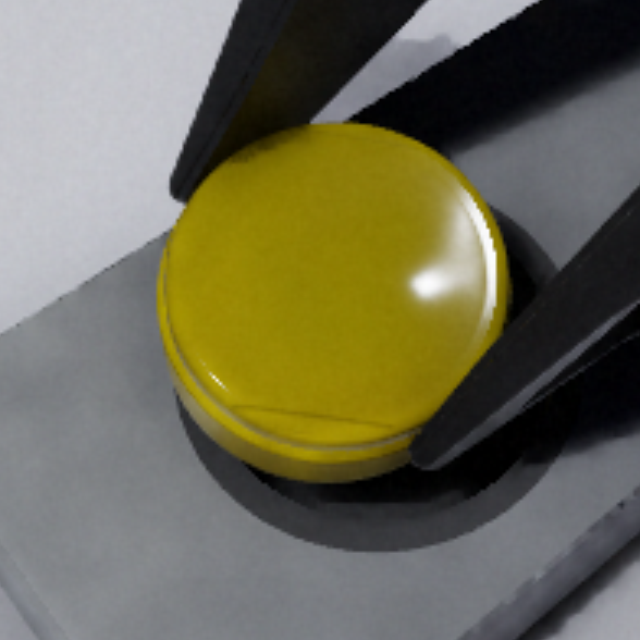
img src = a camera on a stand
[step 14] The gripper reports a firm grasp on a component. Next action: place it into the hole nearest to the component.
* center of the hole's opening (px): (383, 351)
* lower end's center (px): (331, 318)
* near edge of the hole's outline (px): (372, 521)
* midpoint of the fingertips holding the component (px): (305, 335)
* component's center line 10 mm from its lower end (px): (337, 289)
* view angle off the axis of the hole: 26°
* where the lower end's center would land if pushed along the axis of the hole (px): (330, 333)
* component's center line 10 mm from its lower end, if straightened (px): (333, 279)
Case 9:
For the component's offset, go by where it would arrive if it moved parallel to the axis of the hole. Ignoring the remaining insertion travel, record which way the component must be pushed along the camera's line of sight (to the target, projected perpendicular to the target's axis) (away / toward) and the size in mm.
Toward, 2 mm
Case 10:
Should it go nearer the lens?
Yes
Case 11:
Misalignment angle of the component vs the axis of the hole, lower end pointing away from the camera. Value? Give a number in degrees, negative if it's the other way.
7
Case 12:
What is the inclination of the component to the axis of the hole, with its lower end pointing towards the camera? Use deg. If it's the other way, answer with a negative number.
-7
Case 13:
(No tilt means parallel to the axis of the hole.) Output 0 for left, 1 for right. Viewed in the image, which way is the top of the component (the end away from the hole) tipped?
1
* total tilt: 8°
